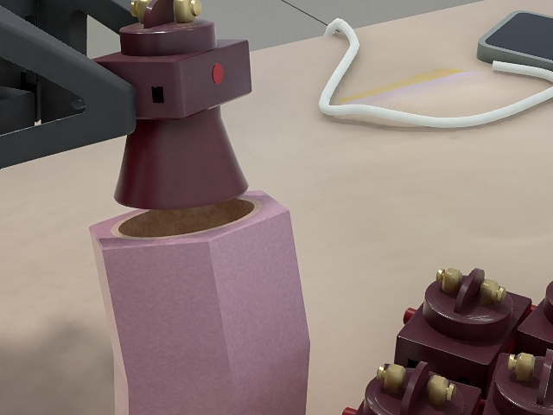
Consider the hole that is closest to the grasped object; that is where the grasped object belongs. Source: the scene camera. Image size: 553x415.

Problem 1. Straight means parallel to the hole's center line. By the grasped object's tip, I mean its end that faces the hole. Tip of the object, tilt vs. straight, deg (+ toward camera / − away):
-2°
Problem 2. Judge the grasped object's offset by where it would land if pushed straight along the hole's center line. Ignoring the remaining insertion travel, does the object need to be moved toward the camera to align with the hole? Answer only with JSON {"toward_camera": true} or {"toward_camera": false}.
{"toward_camera": true}
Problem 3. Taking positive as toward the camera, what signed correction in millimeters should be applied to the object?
+4 mm
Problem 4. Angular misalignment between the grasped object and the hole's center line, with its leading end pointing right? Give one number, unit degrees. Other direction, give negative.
-5
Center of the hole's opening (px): [186, 217]
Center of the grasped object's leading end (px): [181, 192]
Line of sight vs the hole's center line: 77 degrees
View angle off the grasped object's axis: 77 degrees
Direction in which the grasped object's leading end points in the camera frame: [0.07, 0.97, 0.25]
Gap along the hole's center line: 8 mm
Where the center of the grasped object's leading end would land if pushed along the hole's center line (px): [185, 214]
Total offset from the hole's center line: 4 mm
